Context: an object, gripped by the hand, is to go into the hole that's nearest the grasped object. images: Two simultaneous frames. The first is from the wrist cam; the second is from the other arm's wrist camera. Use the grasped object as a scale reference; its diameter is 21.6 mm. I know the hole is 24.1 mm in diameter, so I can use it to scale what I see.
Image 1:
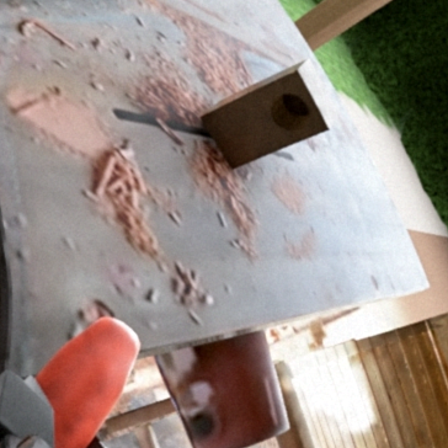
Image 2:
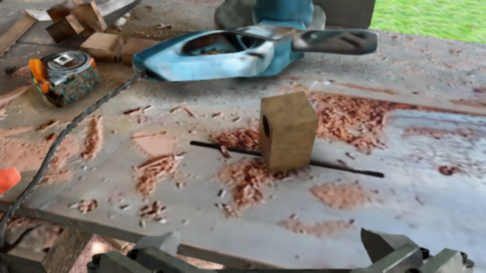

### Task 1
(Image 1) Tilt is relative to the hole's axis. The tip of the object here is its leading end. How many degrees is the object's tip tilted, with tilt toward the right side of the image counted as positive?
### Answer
6.0°
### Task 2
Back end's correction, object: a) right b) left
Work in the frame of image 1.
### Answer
a
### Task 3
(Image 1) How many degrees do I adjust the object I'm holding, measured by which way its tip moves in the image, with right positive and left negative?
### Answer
-6.0°
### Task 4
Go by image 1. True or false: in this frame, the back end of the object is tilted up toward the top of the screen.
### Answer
False
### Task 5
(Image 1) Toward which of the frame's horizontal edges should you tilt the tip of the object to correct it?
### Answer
Toward the bottom edge
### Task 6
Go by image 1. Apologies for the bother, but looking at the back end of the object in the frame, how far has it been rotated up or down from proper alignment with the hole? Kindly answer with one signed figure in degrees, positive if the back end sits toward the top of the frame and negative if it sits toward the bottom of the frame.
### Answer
-14.2°
